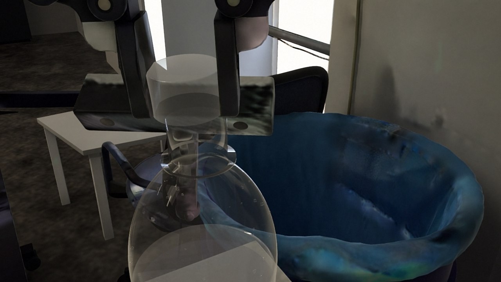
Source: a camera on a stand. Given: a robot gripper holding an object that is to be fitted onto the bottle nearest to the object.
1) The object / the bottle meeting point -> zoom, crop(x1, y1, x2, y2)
crop(110, 0, 320, 210)
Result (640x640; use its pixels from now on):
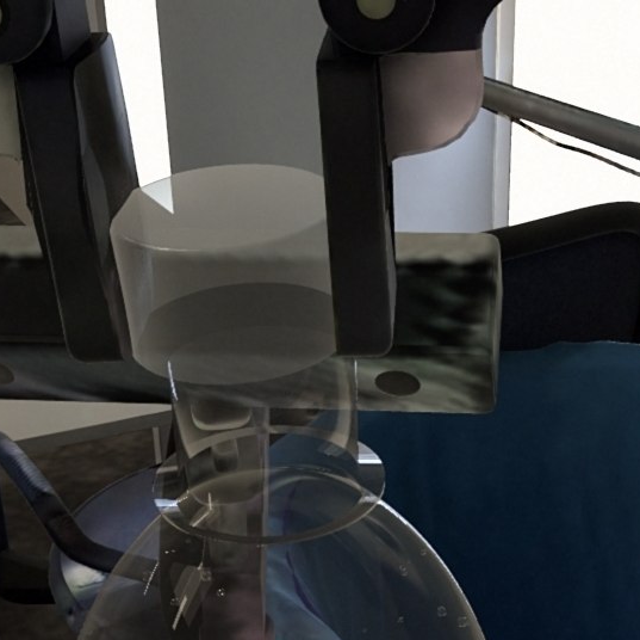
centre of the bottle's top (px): (269, 472)
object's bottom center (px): (242, 329)
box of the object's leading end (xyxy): [129, 282, 353, 384]
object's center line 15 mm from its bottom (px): (228, 223)
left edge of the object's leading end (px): (129, 341)
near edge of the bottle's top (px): (273, 532)
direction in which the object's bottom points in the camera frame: [0.04, 0.85, 0.52]
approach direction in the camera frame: [0.00, 0.90, 0.44]
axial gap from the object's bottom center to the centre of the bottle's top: 23.2 mm
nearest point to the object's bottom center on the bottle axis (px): (260, 320)
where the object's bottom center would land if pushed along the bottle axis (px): (252, 483)
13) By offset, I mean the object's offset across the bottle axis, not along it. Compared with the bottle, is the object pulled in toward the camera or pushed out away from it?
Pulled in
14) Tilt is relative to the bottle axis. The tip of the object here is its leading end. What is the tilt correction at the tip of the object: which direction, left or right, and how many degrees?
Left, 3.3°
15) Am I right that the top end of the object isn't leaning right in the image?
Yes
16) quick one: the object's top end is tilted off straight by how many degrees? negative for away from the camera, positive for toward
+5.0°
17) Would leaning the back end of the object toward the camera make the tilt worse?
Yes
